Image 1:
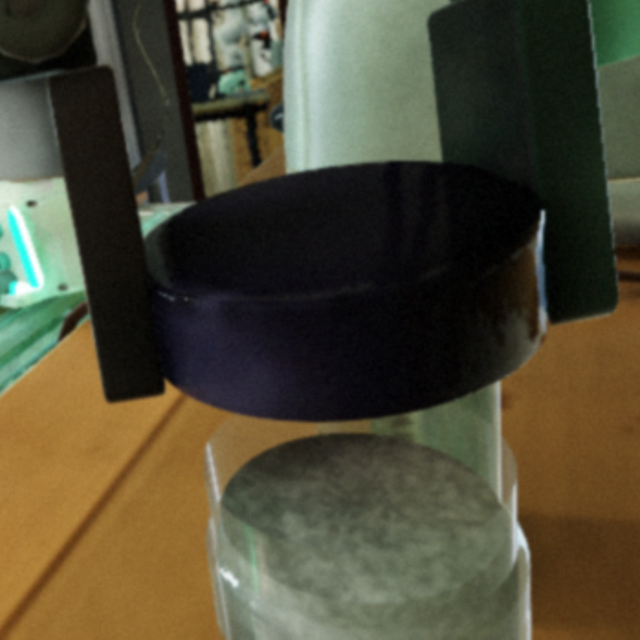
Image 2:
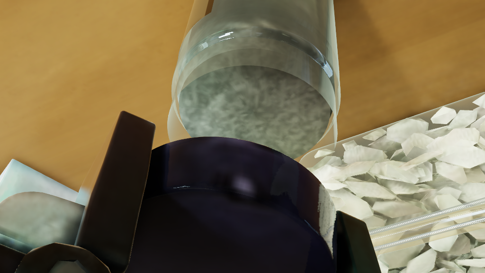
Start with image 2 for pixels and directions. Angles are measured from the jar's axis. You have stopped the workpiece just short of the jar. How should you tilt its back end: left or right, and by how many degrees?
Right, 3°
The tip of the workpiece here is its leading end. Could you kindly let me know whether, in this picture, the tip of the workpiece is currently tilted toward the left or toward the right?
The tip is tilted toward the right.
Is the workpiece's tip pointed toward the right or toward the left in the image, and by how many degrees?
Toward the right, 3°
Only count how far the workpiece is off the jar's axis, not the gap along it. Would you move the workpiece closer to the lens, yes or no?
Yes
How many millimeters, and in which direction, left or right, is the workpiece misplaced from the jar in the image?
3.3 mm, left
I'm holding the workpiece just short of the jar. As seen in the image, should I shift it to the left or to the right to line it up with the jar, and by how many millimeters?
To the right, 3.3 mm
